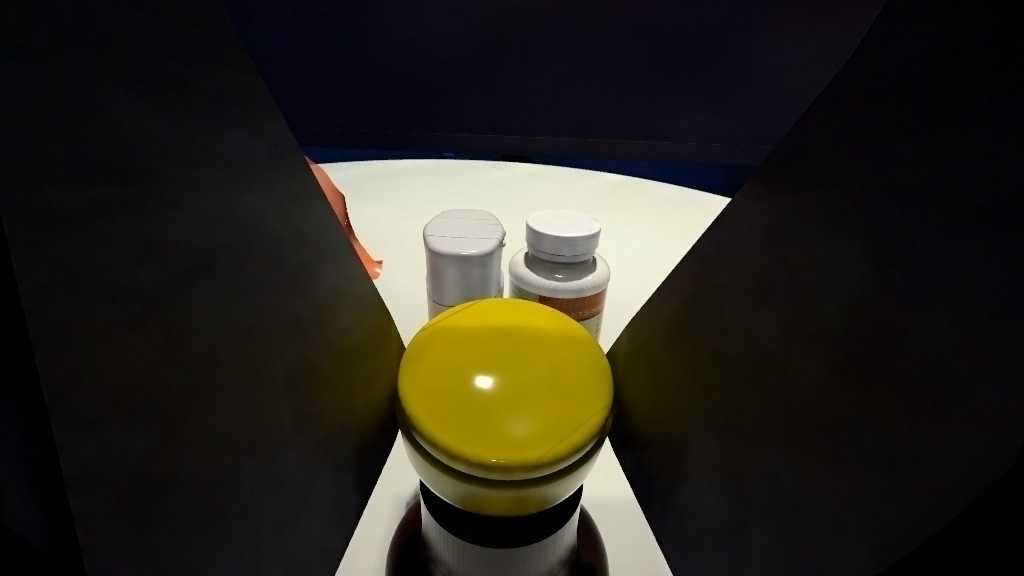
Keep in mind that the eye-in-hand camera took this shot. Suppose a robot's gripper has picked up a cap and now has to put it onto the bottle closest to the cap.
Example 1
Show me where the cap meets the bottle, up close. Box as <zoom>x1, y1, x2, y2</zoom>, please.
<zoom>250, 226, 600, 576</zoom>
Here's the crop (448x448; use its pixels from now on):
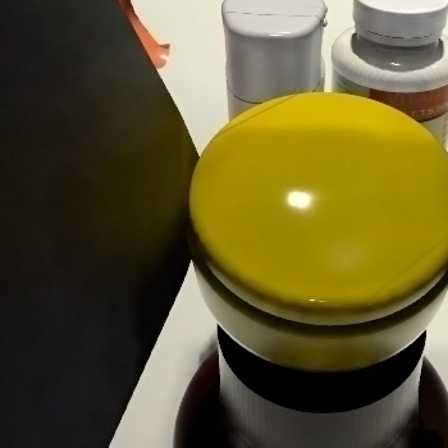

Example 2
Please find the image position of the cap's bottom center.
[323, 245]

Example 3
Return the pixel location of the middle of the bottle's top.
[322, 315]

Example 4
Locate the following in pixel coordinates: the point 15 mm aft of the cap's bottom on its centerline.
[328, 183]

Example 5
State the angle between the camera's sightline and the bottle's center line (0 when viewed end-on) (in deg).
41°

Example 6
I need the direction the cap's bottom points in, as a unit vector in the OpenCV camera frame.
[-0.06, 0.75, 0.66]

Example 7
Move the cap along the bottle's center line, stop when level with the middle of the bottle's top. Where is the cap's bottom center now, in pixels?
[321, 289]

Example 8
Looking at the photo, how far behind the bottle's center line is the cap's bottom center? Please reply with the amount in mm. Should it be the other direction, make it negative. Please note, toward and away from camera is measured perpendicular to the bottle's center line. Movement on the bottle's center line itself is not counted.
5.3

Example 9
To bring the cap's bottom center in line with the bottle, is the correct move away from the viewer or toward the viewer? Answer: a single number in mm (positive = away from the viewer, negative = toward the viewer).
-5.3

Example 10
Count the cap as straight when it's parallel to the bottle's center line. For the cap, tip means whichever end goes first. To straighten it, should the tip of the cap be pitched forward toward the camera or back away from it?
The tip should be pitched forward toward the camera.

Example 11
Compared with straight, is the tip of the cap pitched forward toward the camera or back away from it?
The tip is pitched back away from the camera.

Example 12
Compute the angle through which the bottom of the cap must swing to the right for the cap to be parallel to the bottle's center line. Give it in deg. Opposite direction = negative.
1

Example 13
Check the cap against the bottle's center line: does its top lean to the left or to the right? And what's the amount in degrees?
Right, 1°

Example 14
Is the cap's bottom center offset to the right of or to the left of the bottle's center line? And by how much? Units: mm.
Left, 0.3 mm
